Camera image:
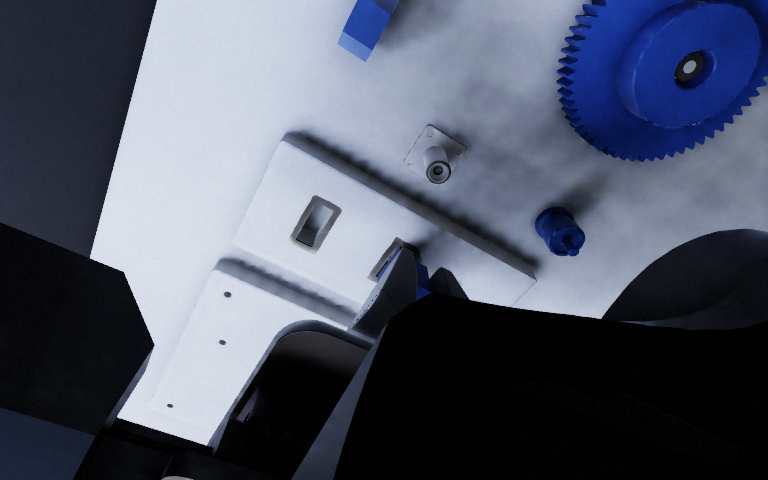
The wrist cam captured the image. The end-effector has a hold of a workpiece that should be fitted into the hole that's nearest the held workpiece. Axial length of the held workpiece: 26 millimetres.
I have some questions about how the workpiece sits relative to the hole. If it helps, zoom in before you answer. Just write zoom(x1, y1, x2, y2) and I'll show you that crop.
zoom(340, 230, 440, 330)
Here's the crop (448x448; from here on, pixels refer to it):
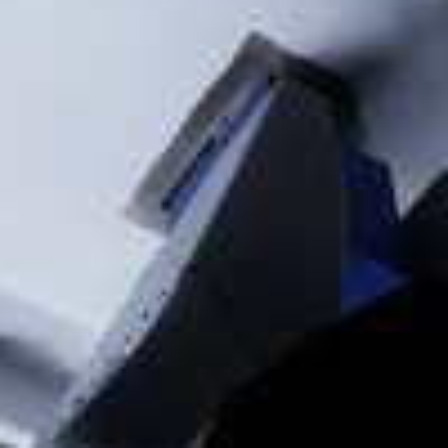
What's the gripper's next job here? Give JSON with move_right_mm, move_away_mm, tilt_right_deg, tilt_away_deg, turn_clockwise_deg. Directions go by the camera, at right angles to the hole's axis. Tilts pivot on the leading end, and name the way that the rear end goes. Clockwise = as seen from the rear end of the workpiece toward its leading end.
{"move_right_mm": 0.0, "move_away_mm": 2.0, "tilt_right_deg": -2, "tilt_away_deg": 3, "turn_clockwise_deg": 0}
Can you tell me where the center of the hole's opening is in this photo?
[255, 161]
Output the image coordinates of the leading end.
[255, 158]
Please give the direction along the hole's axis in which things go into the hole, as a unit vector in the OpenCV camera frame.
[0.01, -0.53, 0.85]
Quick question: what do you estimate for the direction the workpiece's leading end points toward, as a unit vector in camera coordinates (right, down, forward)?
[-0.01, -0.48, 0.88]
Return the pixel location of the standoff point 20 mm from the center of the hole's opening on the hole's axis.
[258, 304]
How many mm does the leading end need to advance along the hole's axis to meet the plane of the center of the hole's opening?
2 mm
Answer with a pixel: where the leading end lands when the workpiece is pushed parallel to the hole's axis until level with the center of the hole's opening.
[254, 143]
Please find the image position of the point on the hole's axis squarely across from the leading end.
[255, 177]
